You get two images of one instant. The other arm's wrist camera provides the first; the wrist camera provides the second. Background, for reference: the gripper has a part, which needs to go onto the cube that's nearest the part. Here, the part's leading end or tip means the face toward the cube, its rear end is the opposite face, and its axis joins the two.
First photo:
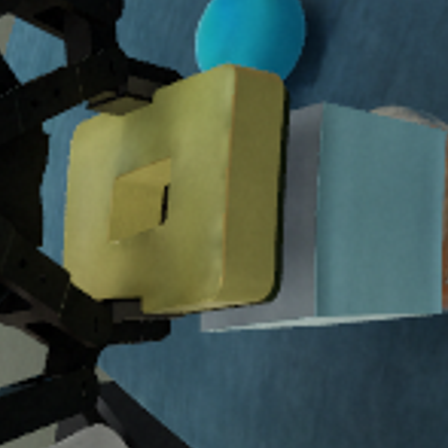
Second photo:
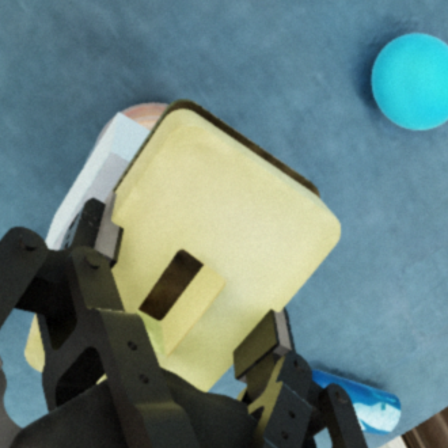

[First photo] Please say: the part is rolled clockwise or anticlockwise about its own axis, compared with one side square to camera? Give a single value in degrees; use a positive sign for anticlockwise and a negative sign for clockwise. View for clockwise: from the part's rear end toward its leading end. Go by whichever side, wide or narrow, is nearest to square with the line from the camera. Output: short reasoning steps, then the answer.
Across its leading end, its midline runs from x=191, y=314 to x=201, y=111
Square to the camera, that would run from x=183, y=314 to x=209, y=109
So it's rolled about 9° anticlockwise
Final answer: 9

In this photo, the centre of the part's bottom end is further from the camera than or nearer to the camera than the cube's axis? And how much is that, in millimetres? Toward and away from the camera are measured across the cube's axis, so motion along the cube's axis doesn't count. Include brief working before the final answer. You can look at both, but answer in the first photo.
The first photo: leading end at x=194, y=211, cube at x=254, y=221
The second photo: leading end at x=171, y=255, cube at x=140, y=259
Let g be the gap along the axis, d the offset away from the first photo's camera, and s the offset downward in the first photo
s ≈ -1.9 mm
In the first photo it looks 23.4 mm out along the axis: 0.78 g + 0.62 d = 23.4
In the second photo it looks -1.2 mm out along the axis: 0.49 g - 0.66 d - 0.58 s = -1.2
Solving: g = 17.1 mm, d = 16.2 mm
Final answer: 16.2 mm further

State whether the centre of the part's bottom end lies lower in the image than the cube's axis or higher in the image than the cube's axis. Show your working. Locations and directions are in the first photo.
Leading end at x=194, y=211, cube at x=254, y=221
Gap along the axis ≈ 17.0 mm
Pushed straight on, it lands at x=229, y=214
Its miss has a component of 5.7 px toward the top of the picture
Scale that way ≈ 2.97 px/mm
Offset = 5.7 / 2.97 = 1.9 mm
Final answer: Higher

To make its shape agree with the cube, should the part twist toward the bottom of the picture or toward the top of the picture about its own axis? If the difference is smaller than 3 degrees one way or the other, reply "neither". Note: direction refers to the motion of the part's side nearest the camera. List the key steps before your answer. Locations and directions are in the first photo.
Across its leading end, its midline runs from x=191, y=314 to x=201, y=111
Matched to the cube, that would run from x=192, y=314 to x=201, y=111
So it's rolled about 1° toward the bottom of the picture
Final answer: neither

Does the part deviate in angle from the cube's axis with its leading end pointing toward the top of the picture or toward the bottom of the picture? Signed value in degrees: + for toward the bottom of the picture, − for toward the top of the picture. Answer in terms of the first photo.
0

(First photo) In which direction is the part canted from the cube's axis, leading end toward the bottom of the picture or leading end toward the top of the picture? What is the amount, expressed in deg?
0 degrees
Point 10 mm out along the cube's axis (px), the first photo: x=233, y=220
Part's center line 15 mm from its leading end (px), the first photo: x=161, y=209
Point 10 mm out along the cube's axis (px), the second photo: x=140, y=271
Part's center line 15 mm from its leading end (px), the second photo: x=174, y=275
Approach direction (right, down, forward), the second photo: [-0.03, -0.33, 0.94]
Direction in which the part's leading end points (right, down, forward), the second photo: [-0.03, -0.33, 0.94]
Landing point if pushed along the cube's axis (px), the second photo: x=169, y=236
